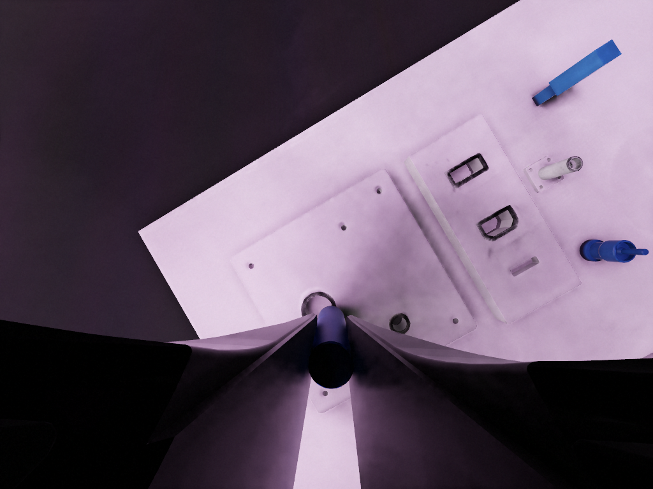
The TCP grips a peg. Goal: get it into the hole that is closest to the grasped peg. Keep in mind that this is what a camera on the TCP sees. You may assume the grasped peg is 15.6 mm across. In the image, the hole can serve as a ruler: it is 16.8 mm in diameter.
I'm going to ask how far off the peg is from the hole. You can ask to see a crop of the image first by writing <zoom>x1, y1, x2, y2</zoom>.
<zoom>260, 260, 410, 410</zoom>
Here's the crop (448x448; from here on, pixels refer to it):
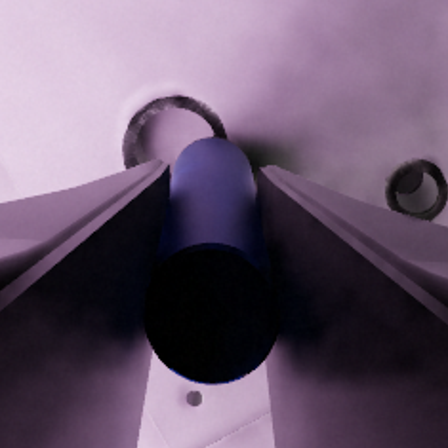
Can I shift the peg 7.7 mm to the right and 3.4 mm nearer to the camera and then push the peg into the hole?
No. That move goes the wrong way. Tilt the peg's tail end 4 degrees further from the camera, pivoting on its leading end. Move the peg 7.7 mm to the left and 3.4 mm nearer to the camera. Then slide it straight in.
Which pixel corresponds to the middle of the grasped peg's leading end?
(212, 176)
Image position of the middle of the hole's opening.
(176, 149)
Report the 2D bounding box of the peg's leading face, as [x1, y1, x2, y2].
[173, 136, 251, 216]
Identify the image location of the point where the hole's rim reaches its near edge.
(180, 108)
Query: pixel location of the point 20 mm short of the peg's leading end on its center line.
(212, 215)
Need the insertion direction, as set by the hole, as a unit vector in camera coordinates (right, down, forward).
[0.03, -0.01, 1.00]
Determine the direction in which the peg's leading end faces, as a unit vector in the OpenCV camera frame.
[0.03, 0.06, 1.00]
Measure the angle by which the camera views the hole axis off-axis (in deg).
20
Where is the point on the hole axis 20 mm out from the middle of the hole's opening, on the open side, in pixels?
(168, 190)
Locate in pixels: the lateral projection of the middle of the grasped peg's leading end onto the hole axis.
(174, 155)
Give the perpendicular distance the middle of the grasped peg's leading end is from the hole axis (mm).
8.4
